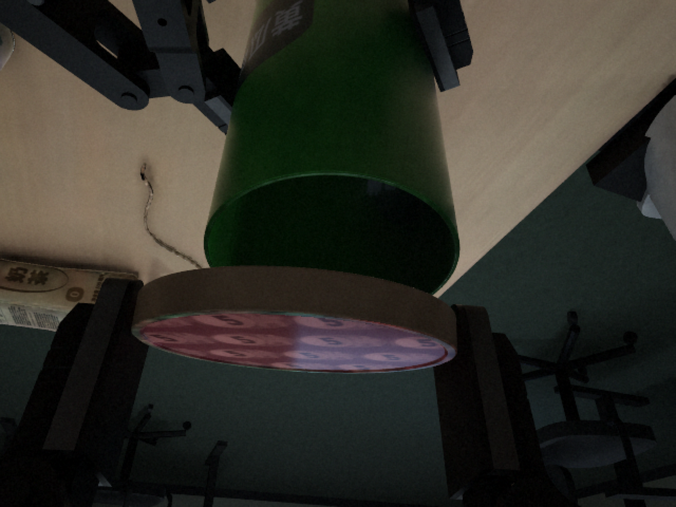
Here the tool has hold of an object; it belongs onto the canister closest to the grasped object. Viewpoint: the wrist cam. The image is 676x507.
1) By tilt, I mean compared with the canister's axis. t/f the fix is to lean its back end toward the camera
true

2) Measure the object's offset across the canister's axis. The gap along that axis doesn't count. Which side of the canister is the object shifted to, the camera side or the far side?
The camera side, 5.6 mm.

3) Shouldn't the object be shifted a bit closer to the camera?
No

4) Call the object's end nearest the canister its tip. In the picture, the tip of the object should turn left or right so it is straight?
left

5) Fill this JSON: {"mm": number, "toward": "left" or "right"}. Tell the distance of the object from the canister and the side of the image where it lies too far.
{"mm": 7.4, "toward": "left"}

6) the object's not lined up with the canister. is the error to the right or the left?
to the left
